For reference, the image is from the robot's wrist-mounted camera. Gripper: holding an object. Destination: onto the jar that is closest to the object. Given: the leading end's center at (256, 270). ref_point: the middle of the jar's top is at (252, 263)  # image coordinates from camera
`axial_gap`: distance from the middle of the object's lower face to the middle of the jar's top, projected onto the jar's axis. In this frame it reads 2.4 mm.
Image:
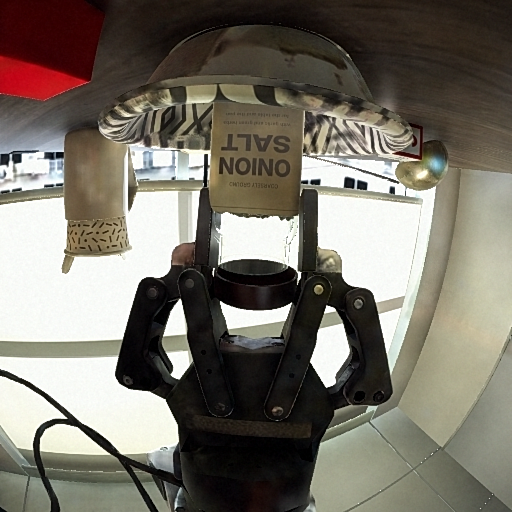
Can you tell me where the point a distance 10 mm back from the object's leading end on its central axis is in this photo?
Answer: (255, 288)
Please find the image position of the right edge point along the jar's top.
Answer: (288, 264)
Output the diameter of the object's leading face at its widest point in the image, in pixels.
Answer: 84 px
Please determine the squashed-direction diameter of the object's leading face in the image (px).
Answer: 28 px
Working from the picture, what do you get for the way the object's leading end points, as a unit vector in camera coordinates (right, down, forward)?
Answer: [0.05, -0.96, -0.27]
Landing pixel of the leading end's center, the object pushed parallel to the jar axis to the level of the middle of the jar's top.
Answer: (256, 266)
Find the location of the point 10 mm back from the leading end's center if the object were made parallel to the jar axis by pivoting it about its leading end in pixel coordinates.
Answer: (255, 288)
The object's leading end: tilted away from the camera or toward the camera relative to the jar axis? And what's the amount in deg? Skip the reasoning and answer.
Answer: 0 degrees
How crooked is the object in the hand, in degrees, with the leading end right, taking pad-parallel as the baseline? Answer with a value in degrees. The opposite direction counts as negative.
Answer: 2
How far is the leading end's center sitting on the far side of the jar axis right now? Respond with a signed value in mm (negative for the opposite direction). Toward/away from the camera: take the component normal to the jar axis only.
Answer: -5
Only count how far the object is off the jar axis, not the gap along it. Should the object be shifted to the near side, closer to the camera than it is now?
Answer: No
